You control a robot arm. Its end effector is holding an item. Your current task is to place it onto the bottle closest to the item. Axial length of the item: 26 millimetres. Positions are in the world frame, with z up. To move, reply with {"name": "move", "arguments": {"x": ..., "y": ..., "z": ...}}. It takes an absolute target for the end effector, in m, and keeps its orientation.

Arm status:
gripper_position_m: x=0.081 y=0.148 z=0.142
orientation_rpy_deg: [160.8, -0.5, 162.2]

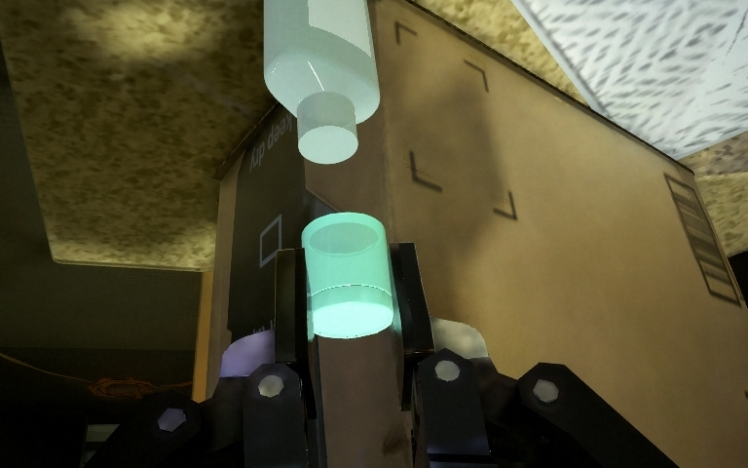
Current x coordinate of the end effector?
0.081

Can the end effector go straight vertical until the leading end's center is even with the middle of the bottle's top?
{"name": "move", "arguments": {"x": 0.081, "y": 0.148, "z": 0.112}}
